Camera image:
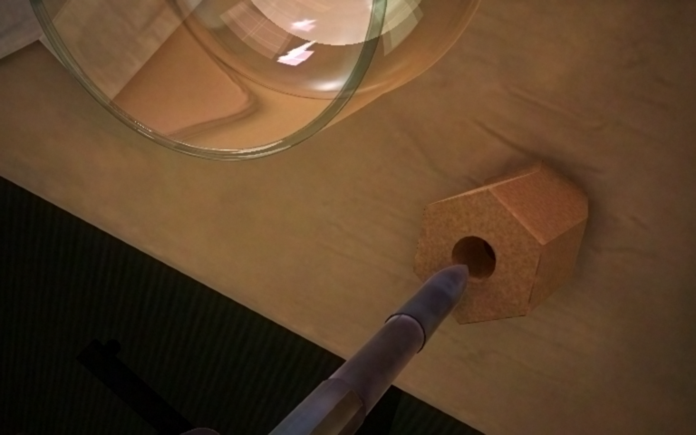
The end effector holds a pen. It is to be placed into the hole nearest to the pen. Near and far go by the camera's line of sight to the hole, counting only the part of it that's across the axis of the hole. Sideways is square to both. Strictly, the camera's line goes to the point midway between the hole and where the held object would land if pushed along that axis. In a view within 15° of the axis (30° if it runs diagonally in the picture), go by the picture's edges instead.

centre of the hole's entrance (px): [473, 259]
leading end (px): [465, 267]
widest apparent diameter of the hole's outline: 48 px
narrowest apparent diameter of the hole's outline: 42 px
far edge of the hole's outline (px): [454, 269]
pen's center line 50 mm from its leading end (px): [404, 333]
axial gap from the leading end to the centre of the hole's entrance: 0.0024 m
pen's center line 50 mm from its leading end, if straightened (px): [368, 320]
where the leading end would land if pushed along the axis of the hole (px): [469, 265]
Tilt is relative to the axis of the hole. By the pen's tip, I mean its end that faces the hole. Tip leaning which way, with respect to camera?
Away from the camera.
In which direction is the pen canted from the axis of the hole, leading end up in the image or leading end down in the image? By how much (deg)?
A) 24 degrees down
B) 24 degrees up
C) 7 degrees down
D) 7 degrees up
D
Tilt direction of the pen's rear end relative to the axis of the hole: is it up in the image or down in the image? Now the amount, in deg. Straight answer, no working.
down, 7 degrees
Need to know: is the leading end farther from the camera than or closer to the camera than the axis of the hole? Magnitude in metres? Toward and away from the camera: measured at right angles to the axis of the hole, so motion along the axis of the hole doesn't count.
farther, 0.0020 m
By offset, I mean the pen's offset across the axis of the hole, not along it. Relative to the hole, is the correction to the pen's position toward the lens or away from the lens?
Toward the lens
